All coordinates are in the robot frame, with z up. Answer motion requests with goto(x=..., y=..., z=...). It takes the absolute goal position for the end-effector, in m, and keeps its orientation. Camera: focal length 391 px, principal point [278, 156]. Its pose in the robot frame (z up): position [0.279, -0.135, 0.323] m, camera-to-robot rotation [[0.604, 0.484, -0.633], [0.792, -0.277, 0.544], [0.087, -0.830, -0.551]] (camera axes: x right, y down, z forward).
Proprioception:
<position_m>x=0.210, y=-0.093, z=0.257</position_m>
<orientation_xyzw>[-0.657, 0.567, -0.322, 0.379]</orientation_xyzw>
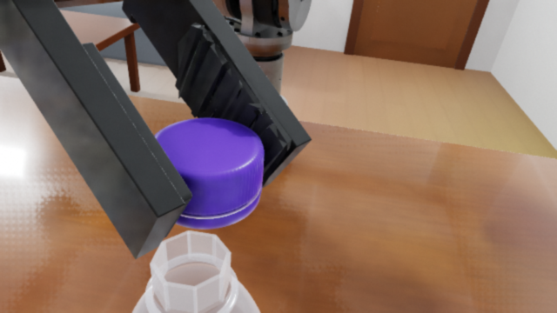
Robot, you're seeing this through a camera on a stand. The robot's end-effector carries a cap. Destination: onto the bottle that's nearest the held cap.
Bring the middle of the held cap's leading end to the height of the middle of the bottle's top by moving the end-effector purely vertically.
goto(x=0.210, y=-0.093, z=0.231)
